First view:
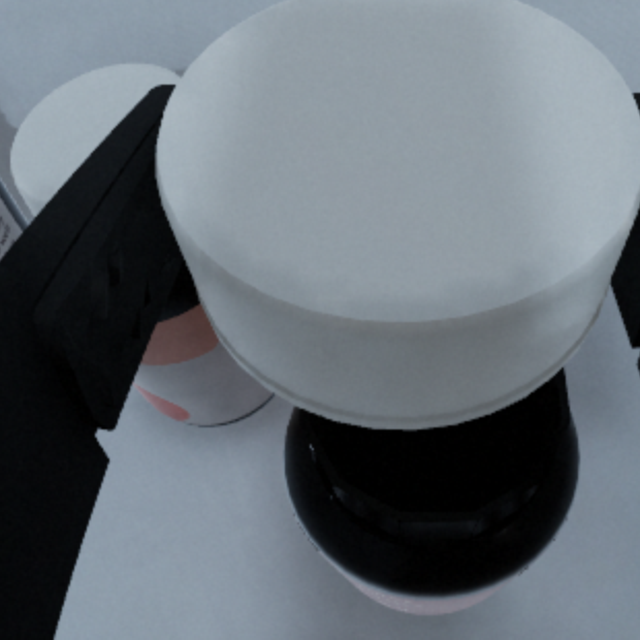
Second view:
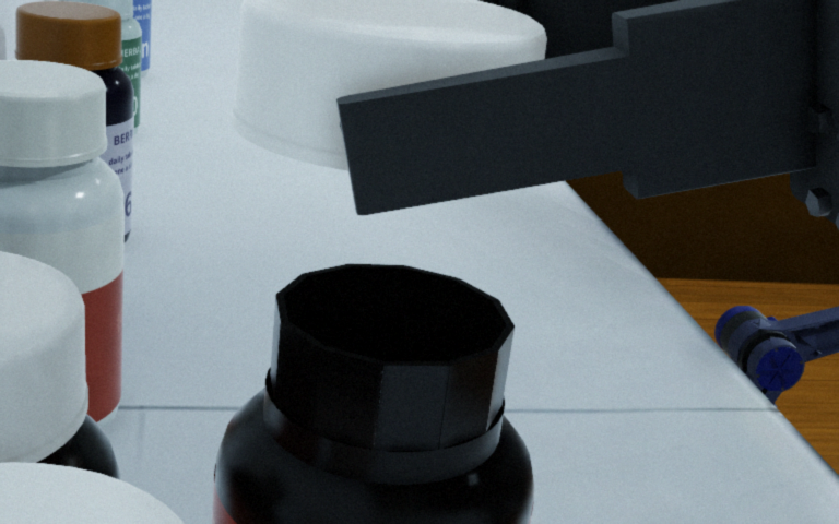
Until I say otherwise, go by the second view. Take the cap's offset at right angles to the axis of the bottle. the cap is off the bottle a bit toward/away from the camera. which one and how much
toward, 5.5 mm
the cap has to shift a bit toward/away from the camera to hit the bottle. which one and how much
away, 5.5 mm
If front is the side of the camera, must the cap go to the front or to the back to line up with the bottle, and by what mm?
To the back, 5.5 mm.
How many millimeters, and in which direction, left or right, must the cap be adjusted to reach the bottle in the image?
5.1 mm, right
